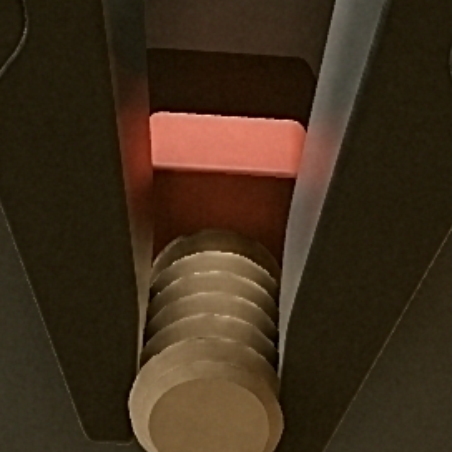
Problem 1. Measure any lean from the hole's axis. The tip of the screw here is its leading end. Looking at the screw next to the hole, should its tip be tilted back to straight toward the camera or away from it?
Its tip should be tilted back away from the camera.
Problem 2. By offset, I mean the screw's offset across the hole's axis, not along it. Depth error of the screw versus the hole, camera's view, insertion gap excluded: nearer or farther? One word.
farther
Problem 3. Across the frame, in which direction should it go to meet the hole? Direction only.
left
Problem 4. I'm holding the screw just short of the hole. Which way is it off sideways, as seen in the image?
Right.
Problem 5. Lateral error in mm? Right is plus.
1 mm
